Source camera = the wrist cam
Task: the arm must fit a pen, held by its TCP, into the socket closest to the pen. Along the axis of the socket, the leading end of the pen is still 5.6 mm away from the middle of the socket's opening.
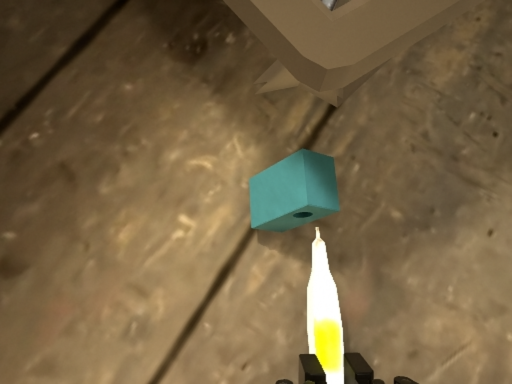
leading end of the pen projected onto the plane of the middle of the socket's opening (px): (316, 216)
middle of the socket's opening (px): (302, 214)
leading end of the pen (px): (317, 227)
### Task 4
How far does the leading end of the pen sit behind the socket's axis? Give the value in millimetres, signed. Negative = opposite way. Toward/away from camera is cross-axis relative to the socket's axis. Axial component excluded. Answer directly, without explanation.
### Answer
4.2
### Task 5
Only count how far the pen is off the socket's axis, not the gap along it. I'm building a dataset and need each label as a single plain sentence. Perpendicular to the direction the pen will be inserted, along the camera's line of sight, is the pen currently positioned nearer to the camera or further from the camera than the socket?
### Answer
It is positioned further from the camera.
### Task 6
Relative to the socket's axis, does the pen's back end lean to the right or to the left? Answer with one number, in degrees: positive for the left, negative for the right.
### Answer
1
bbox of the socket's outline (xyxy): [292, 211, 312, 217]
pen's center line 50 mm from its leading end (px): (325, 335)
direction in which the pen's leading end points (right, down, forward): [-0.03, -0.94, 0.33]
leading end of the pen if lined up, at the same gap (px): (303, 226)
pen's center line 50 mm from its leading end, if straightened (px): (327, 335)
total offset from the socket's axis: 7.6 mm
